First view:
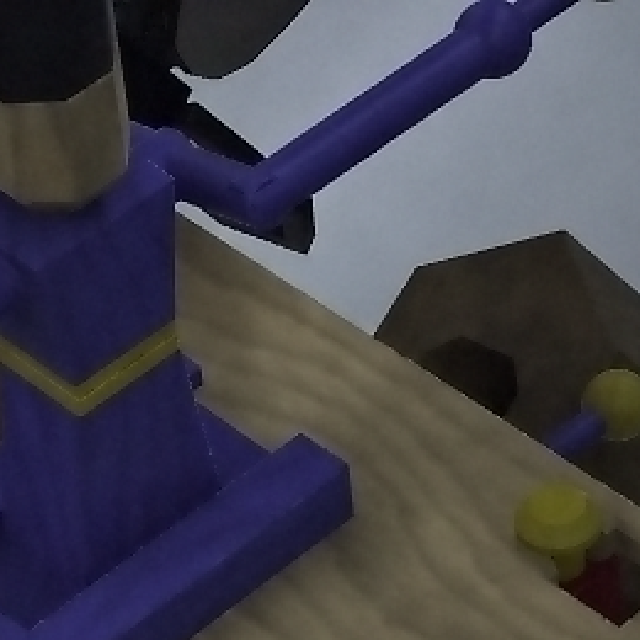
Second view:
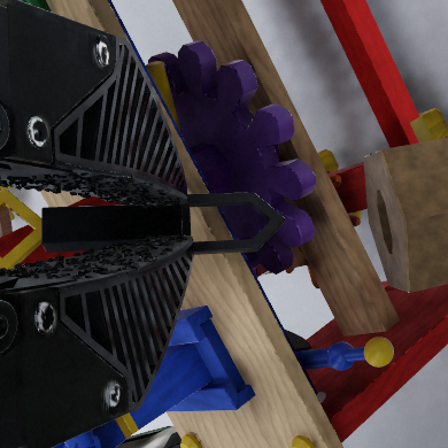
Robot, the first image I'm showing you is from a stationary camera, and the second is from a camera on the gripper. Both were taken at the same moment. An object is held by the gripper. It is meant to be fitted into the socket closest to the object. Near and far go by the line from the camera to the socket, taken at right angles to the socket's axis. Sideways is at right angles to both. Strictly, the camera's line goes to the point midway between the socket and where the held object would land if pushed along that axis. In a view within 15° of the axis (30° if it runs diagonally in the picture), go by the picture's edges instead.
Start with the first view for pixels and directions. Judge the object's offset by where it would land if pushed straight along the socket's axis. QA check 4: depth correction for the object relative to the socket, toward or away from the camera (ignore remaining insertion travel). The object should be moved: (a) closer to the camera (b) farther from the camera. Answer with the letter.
a
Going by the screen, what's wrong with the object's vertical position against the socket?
It's high
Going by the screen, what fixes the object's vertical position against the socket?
Bring it lower
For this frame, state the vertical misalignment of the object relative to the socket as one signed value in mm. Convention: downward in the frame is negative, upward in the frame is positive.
+1.5 mm
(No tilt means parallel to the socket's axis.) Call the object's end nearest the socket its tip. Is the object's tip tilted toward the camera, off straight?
Yes.
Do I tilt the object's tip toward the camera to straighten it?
No.
